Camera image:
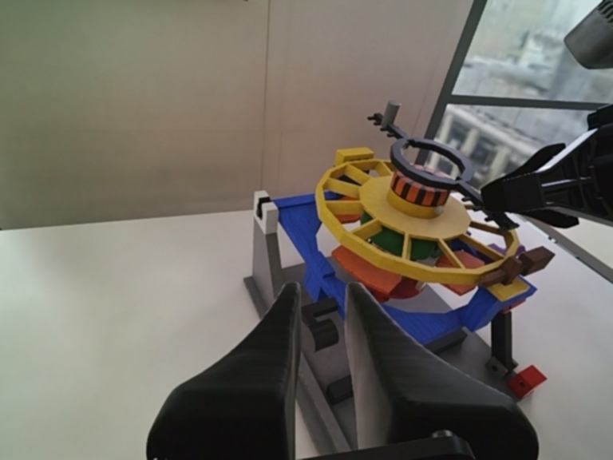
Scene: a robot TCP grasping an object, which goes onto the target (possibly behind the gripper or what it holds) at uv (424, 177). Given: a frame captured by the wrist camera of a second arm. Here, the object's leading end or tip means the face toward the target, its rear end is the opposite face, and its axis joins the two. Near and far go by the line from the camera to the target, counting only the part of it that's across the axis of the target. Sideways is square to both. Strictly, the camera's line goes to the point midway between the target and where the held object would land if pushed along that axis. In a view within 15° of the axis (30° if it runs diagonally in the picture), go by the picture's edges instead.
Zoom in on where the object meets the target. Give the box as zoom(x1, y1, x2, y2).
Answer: zoom(320, 80, 560, 320)
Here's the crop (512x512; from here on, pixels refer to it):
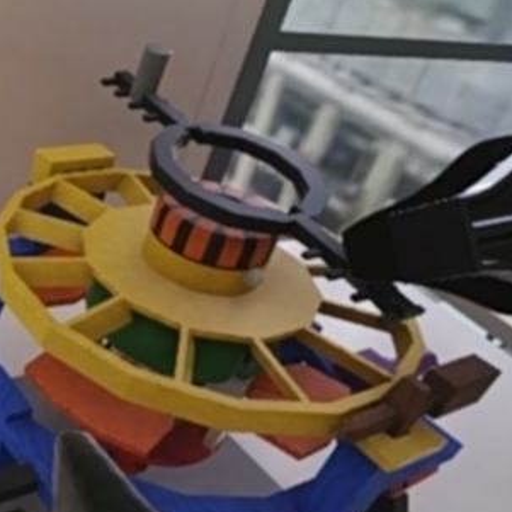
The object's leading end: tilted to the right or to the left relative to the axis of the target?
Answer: left
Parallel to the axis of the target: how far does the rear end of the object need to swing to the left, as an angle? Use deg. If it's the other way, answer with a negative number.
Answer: +4
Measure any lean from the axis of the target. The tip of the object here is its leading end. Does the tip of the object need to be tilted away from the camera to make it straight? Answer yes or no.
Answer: no
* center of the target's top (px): (221, 207)
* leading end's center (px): (232, 181)
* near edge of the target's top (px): (212, 231)
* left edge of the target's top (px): (163, 188)
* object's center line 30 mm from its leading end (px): (259, 126)
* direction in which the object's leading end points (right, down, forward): [-0.15, 0.71, 0.69]
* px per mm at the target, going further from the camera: 0.8
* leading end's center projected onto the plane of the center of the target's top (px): (222, 207)
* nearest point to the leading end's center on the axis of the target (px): (232, 180)
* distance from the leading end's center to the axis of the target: 0.8 mm
